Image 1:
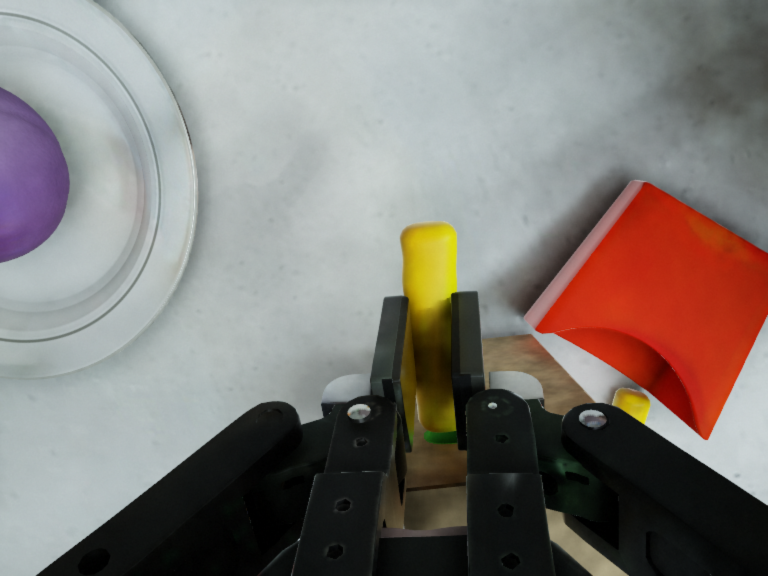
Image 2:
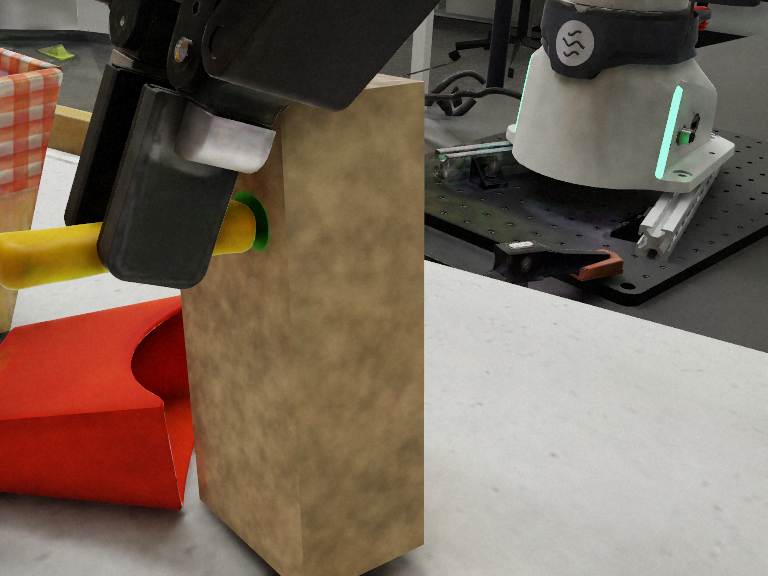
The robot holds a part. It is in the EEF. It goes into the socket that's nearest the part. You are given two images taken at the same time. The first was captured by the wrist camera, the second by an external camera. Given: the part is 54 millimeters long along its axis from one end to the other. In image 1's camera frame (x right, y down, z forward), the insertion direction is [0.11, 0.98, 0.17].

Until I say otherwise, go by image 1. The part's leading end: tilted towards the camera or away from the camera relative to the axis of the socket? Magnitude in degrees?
away, 3°

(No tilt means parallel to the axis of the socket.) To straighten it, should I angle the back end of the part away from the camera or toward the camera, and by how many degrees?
Away from the camera, 3 degrees

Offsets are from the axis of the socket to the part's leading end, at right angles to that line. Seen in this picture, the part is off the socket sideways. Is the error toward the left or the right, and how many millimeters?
Toward the left, 2.3 mm

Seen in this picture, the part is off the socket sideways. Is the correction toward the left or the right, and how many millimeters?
Toward the right, 2.3 mm
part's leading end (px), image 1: (445, 426)
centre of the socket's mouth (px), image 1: (454, 433)
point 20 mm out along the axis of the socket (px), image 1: (447, 360)
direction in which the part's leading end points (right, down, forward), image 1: [0.10, 0.97, 0.22]
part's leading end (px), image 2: (246, 223)
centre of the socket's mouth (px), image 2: (250, 220)
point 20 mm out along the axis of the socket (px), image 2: (168, 238)
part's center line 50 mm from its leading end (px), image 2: (15, 258)
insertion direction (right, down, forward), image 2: [0.80, -0.22, 0.56]
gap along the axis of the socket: 2.3 mm
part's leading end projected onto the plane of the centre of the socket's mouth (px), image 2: (255, 221)
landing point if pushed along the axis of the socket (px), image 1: (446, 435)
